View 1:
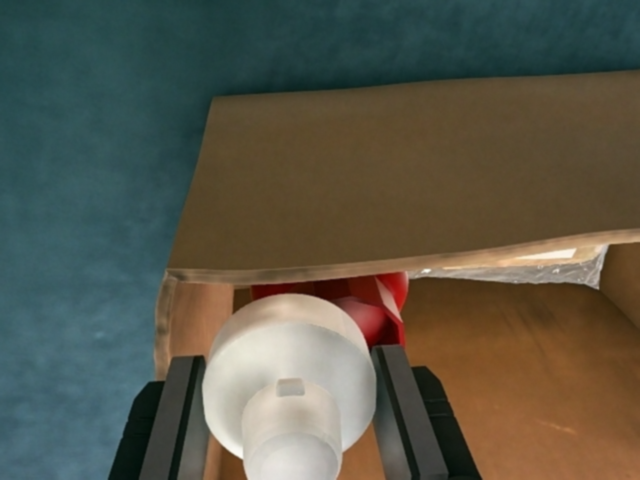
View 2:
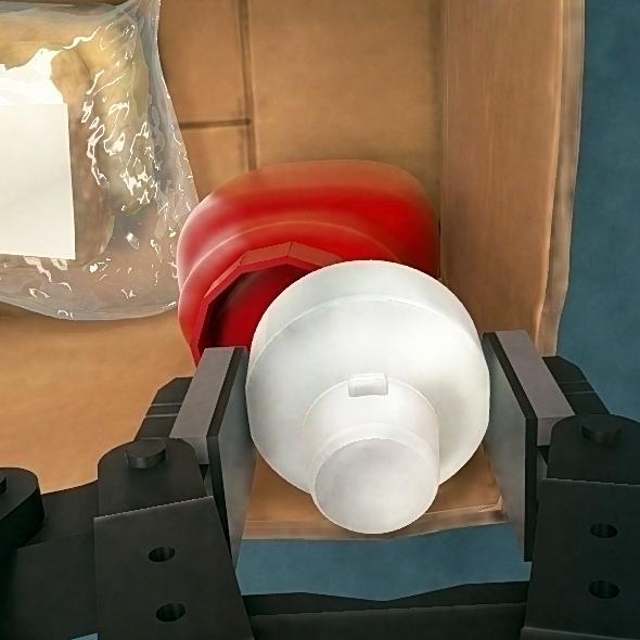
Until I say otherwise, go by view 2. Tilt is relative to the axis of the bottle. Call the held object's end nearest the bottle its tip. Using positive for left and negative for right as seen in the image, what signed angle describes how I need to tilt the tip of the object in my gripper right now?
-4°

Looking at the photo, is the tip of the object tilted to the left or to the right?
To the left.

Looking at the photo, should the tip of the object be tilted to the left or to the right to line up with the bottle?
To the right.

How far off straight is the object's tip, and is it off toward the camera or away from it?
11°, toward the camera

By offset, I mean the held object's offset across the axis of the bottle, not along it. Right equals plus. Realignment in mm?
-15.0 mm

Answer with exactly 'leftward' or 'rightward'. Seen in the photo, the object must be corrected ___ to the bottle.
leftward

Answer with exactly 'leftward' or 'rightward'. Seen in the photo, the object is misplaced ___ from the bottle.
rightward
